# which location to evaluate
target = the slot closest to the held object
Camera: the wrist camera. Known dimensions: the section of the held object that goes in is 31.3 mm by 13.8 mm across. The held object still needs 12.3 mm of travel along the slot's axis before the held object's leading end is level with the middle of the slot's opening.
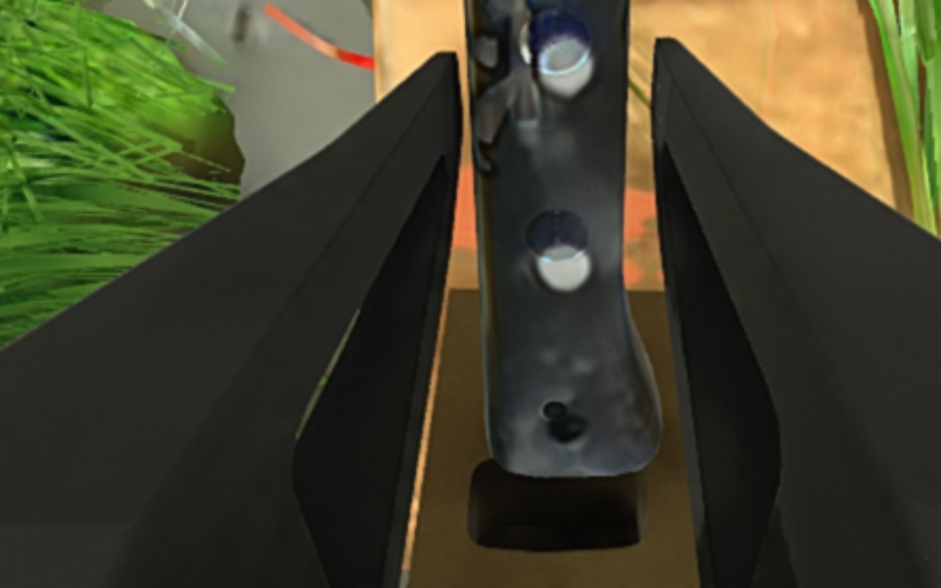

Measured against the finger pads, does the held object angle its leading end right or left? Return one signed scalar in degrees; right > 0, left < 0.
-5
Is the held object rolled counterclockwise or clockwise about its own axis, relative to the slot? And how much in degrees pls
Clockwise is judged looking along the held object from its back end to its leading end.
Clockwise, 1°
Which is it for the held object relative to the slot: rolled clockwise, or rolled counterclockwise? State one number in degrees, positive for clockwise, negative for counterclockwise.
1
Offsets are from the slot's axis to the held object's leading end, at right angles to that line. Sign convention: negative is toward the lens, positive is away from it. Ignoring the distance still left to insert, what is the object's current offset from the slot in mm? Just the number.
2.0
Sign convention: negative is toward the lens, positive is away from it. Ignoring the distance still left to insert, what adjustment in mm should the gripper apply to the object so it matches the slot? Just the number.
-2.0
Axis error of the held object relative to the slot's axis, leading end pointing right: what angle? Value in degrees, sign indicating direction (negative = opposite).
-3
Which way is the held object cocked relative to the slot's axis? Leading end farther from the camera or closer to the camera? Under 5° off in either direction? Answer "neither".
Closer
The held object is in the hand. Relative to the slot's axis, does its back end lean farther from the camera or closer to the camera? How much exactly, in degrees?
Farther, 12°
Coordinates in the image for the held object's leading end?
x=561, y=456
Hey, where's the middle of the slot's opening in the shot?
x=558, y=502
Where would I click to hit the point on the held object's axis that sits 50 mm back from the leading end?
x=590, y=221
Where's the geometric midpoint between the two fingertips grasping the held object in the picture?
x=556, y=79
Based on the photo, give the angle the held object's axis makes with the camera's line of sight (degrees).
37°
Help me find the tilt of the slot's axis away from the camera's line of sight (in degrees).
22°
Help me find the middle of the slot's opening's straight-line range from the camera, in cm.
17.1 cm
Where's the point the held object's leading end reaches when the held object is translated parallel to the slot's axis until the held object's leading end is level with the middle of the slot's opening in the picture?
x=559, y=490
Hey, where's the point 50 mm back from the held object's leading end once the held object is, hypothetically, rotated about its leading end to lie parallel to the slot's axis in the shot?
x=572, y=278
